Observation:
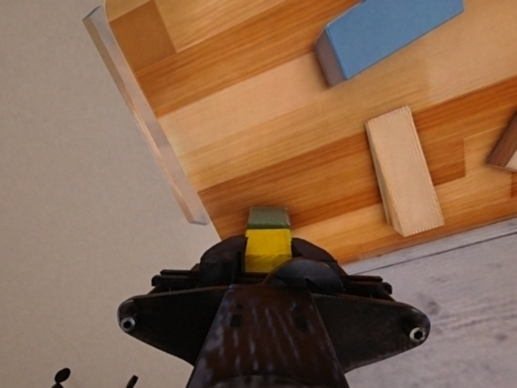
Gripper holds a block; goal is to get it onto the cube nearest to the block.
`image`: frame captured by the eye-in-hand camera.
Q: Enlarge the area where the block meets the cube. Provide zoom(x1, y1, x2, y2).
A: zoom(230, 190, 330, 290)
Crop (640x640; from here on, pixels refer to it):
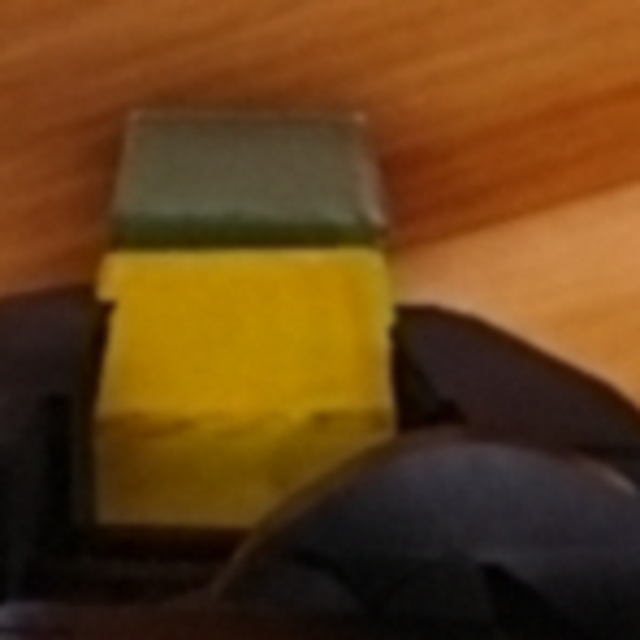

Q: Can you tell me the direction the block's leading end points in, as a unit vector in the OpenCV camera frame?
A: [0.04, -0.35, 0.94]

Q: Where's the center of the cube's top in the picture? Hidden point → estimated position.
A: (249, 332)

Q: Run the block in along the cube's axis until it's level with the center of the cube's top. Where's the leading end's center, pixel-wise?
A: (245, 332)

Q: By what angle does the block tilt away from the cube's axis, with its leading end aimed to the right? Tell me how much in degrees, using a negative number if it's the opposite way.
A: +0.9

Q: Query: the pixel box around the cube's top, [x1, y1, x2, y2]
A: [109, 213, 392, 444]

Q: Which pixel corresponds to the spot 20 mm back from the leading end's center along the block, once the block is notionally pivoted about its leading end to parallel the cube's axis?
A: (249, 487)

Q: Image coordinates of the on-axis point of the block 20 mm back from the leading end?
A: (246, 490)

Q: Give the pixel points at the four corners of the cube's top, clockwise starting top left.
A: (109, 213), (392, 214), (381, 444), (117, 442)

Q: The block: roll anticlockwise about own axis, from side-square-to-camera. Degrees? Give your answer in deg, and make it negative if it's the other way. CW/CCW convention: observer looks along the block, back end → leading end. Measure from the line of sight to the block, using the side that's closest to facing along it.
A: +1.7

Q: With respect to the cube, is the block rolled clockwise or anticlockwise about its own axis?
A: Anticlockwise

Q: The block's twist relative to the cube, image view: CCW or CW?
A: CCW

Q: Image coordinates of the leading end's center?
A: (246, 363)

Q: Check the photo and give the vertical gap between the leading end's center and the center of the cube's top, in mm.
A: 6.0 mm

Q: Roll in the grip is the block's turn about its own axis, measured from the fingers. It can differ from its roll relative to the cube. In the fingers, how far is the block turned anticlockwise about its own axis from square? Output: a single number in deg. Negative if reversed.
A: +2.5
